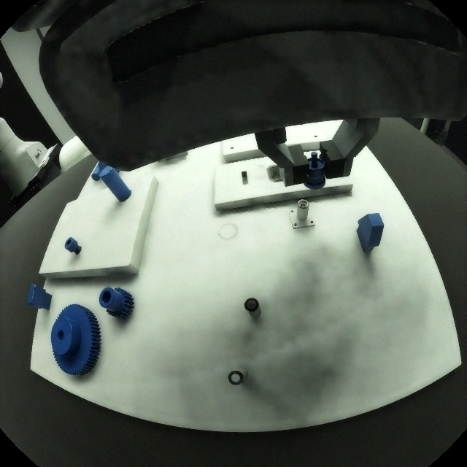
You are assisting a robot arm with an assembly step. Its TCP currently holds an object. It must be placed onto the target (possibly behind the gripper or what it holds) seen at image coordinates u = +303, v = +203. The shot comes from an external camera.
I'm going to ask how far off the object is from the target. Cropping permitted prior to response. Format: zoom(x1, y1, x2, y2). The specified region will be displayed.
zoom(250, 150, 350, 250)
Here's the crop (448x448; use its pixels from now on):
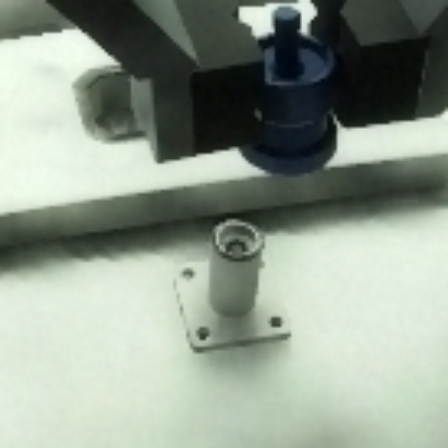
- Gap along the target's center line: 0.017 m
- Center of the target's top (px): x=237, y=238
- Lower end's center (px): x=286, y=143
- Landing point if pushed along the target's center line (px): x=276, y=224
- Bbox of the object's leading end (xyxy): [236, 112, 337, 178]
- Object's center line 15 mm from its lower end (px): x=286, y=58

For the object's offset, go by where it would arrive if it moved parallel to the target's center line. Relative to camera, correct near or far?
Near

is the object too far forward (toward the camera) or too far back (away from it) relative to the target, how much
too far back, 4 mm
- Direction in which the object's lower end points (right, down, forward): [0.26, 0.58, 0.77]
